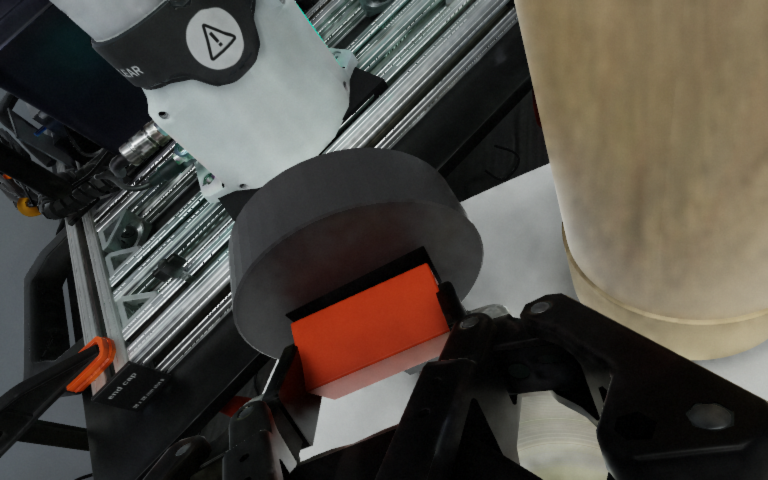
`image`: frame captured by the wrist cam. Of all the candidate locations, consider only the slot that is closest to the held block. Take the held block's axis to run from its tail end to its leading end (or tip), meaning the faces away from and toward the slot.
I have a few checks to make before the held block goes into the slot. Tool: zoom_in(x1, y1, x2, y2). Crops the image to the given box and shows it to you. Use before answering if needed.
zoom_in(250, 180, 510, 440)
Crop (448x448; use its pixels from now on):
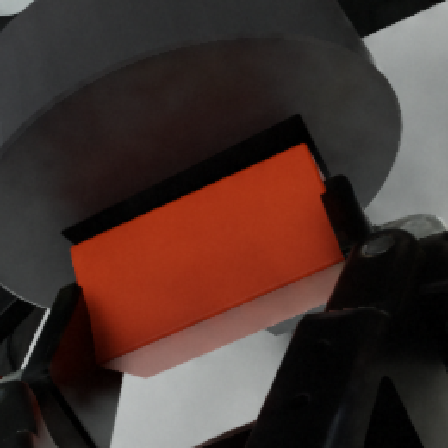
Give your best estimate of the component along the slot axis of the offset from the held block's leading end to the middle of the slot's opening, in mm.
4.4 mm
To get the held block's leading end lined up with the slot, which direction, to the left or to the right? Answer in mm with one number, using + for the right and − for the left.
0.4
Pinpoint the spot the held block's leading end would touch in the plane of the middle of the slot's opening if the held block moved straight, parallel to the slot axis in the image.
x=198, y=198
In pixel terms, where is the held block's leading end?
x=203, y=212
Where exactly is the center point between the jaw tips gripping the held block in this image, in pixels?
x=216, y=256
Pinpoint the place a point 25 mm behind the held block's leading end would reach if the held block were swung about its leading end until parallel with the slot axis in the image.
x=235, y=304
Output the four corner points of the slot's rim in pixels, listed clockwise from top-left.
x=59, y=232, x=299, y=112, x=331, y=176, x=119, y=279
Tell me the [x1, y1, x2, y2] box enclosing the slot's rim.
[59, 112, 331, 279]
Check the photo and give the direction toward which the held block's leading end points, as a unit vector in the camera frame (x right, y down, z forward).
[-0.31, -0.80, 0.52]
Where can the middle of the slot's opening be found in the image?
x=202, y=202
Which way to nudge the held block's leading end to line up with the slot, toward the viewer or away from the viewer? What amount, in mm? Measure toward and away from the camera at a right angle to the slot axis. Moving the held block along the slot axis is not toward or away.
away, 2.2 mm
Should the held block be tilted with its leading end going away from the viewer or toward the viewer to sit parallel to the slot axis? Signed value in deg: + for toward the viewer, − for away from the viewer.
-10
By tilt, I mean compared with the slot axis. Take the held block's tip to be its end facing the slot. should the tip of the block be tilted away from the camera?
yes
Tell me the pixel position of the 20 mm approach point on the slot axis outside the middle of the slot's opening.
x=225, y=272
